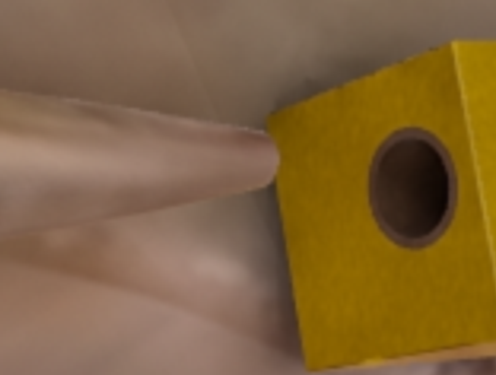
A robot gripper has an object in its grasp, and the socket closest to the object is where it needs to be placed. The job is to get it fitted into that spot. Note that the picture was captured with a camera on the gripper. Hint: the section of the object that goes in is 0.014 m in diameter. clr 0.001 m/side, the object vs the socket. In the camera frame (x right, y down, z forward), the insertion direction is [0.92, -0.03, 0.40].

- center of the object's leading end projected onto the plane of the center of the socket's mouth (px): (409, 155)
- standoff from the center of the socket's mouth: 27.2 mm
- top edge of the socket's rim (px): (410, 137)
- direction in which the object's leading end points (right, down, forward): [0.93, -0.02, 0.38]
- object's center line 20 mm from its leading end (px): (159, 161)
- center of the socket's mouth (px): (411, 188)
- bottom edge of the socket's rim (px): (412, 238)
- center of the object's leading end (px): (271, 159)
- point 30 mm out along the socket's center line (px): (257, 193)
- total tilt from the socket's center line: 1°
